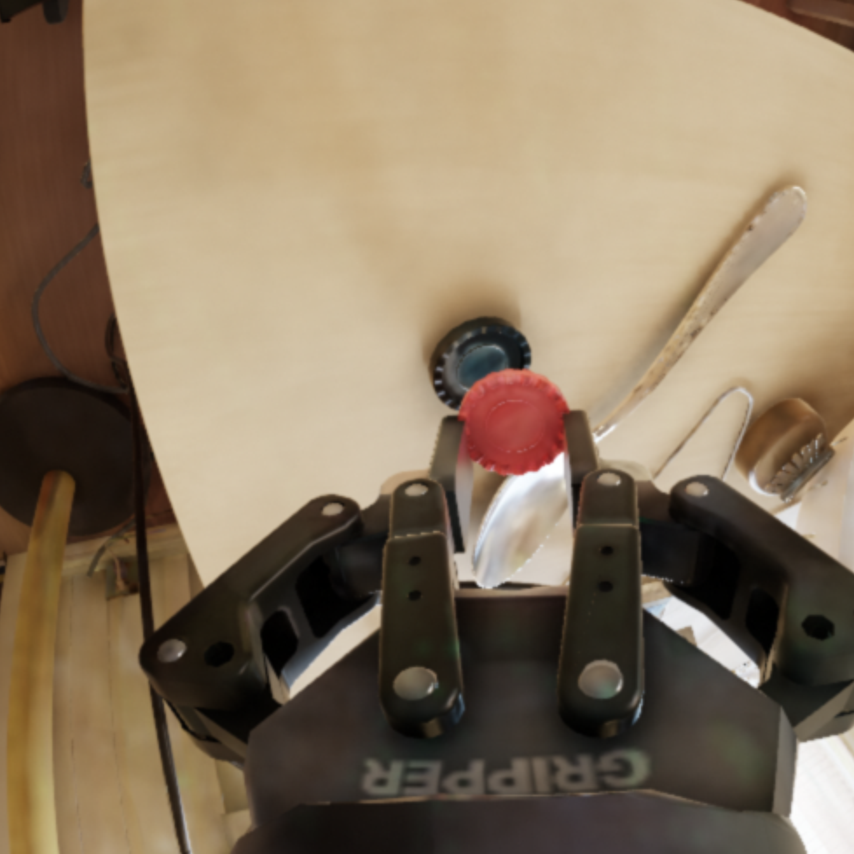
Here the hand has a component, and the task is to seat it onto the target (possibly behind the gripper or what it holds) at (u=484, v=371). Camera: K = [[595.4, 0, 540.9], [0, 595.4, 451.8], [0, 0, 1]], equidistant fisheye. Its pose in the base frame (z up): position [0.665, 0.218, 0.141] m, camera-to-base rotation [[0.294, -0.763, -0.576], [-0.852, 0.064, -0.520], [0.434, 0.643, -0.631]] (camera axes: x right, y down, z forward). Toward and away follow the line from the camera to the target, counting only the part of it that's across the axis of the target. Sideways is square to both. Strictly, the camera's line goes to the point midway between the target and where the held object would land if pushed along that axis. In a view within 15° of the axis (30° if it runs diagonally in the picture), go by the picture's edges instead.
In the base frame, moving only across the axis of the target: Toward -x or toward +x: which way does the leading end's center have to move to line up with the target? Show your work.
Move to the right ≈ 0.6 mm, along [0.66, -0.75, 0.00]
Move further from the camera ≈ -5.3 mm, along [-0.75, -0.66, 0.00]
x: 0.6 × 0.66 + -5.3 × -0.75 = 4.4 mm
Answer: +x

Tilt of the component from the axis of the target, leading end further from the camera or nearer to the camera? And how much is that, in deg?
24° further

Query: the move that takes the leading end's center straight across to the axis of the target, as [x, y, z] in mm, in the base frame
[4.3, 3.1, 0.0]

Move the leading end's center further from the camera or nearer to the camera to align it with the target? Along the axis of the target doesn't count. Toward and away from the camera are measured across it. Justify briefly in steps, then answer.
Leading end at [514, 419], target at [484, 371]
Gap along the axis ≈ 18.5 mm
Pushed straight on, it lands at [489, 382]
Its miss has a component of 12.9 px further from the camera
Scale that way ≈ 2.45 px/mm
Offset = 12.9 / 2.45 = 5.3 mm
Answer: Nearer

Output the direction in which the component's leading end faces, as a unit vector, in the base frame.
[-0.14, -0.43, -0.89]
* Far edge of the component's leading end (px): [536, 463]
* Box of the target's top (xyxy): [433, 325, 532, 413]
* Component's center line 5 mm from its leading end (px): [514, 427]
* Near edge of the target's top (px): [460, 335]
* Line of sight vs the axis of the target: 41°
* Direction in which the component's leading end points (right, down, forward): [-0.06, -0.50, 0.87]
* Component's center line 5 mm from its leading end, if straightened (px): [521, 430]
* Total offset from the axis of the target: 5.3 mm
